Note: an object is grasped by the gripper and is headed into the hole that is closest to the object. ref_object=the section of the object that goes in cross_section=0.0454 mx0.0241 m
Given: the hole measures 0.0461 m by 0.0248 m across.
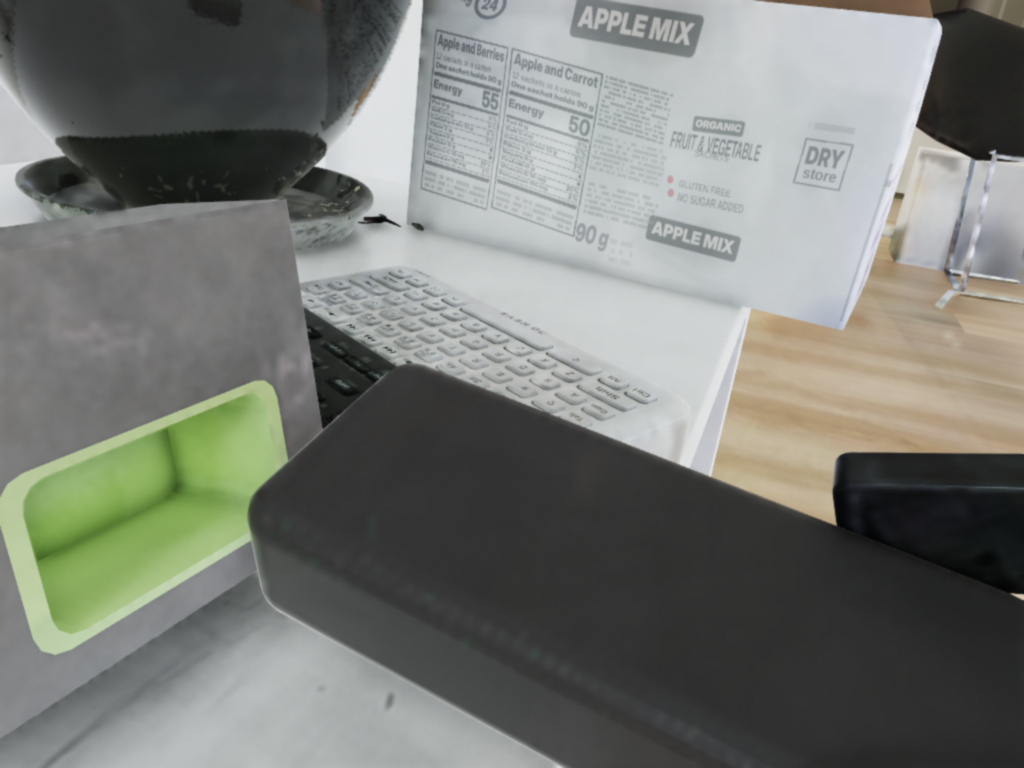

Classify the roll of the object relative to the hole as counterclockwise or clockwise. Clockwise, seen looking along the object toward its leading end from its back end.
Counterclockwise
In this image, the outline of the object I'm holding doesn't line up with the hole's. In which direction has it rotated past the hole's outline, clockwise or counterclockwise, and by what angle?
Counterclockwise, 15°.
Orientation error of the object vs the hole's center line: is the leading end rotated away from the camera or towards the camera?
Towards
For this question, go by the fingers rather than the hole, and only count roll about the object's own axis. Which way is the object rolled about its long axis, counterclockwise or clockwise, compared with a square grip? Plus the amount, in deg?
3 degrees clockwise
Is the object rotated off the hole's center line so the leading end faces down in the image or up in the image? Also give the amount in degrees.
13 degrees up
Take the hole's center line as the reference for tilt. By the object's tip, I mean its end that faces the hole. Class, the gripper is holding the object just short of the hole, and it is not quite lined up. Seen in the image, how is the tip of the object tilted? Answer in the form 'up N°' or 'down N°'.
up 13°
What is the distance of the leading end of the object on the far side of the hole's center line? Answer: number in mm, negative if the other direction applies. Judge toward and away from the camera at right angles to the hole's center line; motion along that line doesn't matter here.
16
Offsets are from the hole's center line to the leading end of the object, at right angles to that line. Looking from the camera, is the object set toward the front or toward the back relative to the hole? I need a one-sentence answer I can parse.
It is set toward the back.
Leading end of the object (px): (330, 467)
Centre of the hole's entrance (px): (171, 501)
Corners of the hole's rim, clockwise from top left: (15, 488), (262, 387), (284, 511), (59, 645)
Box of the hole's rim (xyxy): [15, 387, 284, 645]
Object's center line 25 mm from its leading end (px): (454, 524)
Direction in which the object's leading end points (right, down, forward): [-0.88, -0.34, 0.34]
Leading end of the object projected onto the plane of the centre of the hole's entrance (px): (258, 455)
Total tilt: 17 degrees
